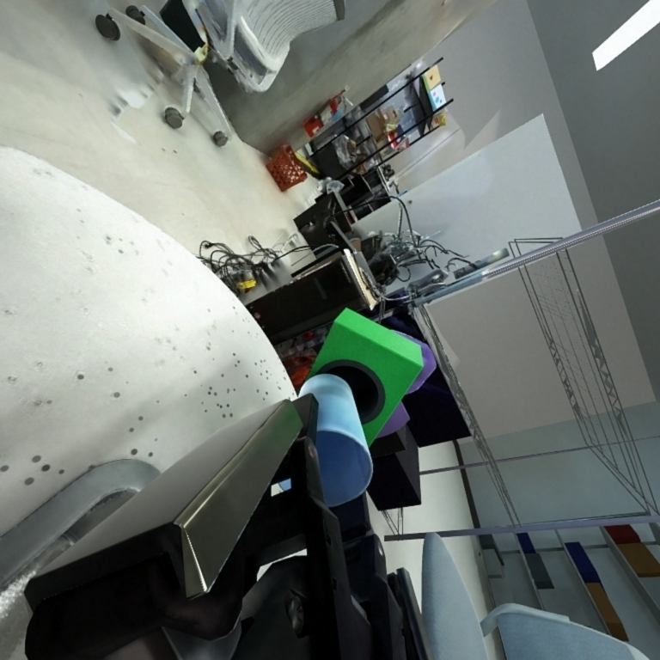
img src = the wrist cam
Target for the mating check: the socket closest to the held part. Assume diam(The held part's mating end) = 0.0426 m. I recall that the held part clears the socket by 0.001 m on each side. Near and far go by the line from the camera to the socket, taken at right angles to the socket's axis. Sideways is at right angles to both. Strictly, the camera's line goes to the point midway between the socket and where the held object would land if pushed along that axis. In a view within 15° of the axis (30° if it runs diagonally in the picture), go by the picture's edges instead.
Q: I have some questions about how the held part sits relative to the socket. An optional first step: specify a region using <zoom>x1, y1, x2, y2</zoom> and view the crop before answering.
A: <zoom>220, 340, 410, 530</zoom>
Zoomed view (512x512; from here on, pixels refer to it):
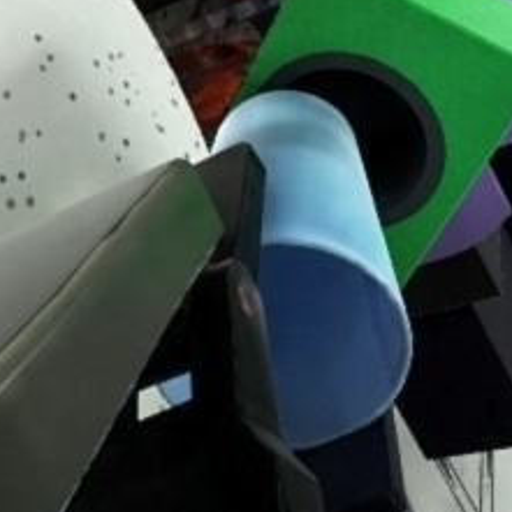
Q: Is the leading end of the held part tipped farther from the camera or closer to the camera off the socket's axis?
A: farther
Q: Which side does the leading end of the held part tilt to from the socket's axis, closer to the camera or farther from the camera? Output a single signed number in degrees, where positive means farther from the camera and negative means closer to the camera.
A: 6
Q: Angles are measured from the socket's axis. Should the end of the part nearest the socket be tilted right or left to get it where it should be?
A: right
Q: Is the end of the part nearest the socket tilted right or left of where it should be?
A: left
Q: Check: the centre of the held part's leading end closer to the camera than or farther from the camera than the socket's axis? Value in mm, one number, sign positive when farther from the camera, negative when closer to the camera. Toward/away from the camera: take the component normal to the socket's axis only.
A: 6.8
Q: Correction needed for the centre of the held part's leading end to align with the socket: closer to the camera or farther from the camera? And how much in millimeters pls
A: closer, 6.8 mm
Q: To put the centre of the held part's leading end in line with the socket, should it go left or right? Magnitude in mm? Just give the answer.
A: right, 13.0 mm
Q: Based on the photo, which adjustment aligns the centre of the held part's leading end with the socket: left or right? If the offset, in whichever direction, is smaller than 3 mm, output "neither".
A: right
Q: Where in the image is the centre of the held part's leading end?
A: (285, 152)
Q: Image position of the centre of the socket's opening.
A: (343, 144)
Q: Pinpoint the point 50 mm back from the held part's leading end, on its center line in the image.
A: (280, 287)
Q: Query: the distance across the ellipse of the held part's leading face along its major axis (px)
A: 142 px
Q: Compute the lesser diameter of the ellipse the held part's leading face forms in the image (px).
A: 124 px
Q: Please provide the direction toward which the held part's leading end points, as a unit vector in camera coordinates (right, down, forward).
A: [0.01, -0.30, 0.95]
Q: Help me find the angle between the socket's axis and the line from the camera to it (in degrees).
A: 33°
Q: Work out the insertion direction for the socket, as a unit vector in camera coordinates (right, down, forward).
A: [0.26, -0.30, 0.92]
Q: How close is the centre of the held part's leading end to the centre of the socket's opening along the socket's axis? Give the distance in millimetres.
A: 5.4 mm
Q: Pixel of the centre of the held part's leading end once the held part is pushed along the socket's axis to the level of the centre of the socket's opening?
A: (291, 142)
